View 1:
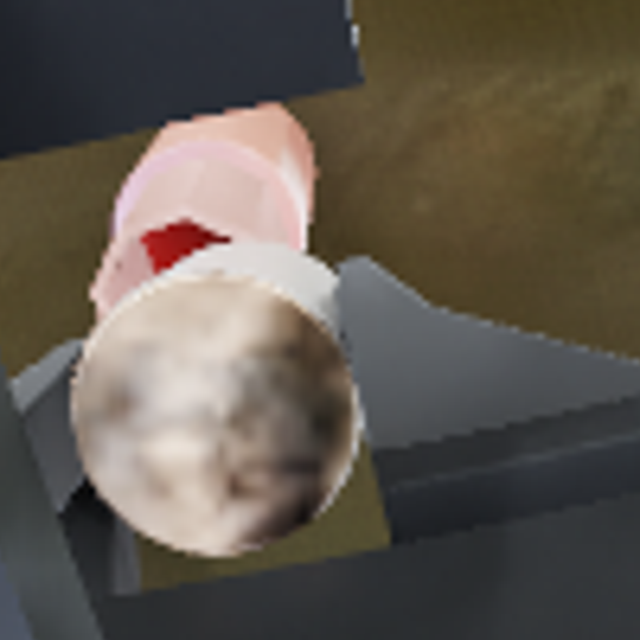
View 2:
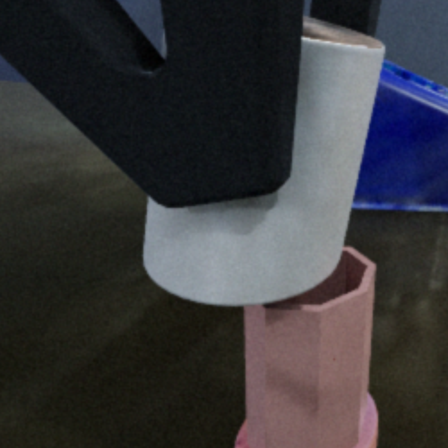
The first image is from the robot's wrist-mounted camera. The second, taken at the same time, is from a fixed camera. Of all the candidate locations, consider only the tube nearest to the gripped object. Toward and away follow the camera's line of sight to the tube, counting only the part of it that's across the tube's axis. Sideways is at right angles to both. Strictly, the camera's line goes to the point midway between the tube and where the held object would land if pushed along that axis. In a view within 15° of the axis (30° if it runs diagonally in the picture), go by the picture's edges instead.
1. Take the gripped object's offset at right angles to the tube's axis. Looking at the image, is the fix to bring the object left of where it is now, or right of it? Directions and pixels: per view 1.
The fix is to bring it left.

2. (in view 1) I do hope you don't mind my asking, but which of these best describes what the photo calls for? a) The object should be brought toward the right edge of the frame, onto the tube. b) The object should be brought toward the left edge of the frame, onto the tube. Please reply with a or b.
b

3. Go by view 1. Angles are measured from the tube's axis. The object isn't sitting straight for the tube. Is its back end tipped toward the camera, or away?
Toward

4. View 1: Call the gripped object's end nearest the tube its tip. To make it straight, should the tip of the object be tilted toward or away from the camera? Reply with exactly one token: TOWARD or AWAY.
TOWARD

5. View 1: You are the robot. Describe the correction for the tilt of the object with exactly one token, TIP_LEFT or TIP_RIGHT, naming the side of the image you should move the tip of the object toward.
TIP_LEFT

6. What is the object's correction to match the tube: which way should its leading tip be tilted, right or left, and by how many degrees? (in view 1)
Left, 4 degrees

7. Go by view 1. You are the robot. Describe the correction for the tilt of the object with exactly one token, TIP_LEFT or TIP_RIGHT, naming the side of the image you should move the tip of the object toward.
TIP_LEFT

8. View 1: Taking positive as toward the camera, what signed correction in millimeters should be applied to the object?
+2.7 mm

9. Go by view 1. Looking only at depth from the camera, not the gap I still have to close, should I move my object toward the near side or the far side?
Toward the near side.
